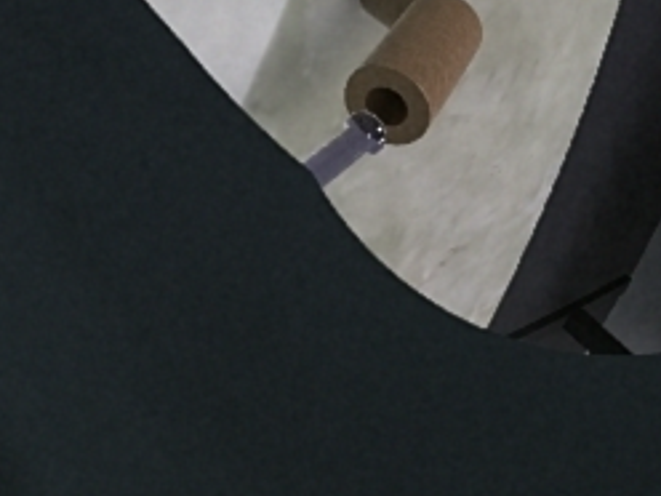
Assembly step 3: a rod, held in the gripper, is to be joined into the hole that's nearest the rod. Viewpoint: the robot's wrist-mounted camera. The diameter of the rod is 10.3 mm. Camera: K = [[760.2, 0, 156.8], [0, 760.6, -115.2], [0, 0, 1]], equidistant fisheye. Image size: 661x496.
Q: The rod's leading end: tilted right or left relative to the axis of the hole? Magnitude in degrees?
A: right, 10 degrees
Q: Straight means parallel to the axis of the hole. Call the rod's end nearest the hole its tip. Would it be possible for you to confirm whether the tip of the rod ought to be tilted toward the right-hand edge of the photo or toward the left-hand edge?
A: It ought to be tilted toward the left-hand edge.
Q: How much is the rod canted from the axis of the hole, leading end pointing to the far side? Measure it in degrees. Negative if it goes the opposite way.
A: -3
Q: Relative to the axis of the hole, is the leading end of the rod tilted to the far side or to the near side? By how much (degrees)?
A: near side, 3 degrees
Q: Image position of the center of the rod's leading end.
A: (370,129)
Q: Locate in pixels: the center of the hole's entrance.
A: (386,106)
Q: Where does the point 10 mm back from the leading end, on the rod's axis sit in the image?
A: (342,152)
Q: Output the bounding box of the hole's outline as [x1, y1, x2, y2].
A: [365, 86, 408, 126]
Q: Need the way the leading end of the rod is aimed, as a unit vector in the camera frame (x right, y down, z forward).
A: [0.76, -0.27, 0.59]
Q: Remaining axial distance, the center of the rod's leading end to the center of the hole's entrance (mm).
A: 12 mm
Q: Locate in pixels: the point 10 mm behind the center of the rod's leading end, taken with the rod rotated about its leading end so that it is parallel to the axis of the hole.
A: (349,156)
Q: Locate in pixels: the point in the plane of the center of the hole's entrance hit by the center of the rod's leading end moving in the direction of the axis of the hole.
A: (392,100)
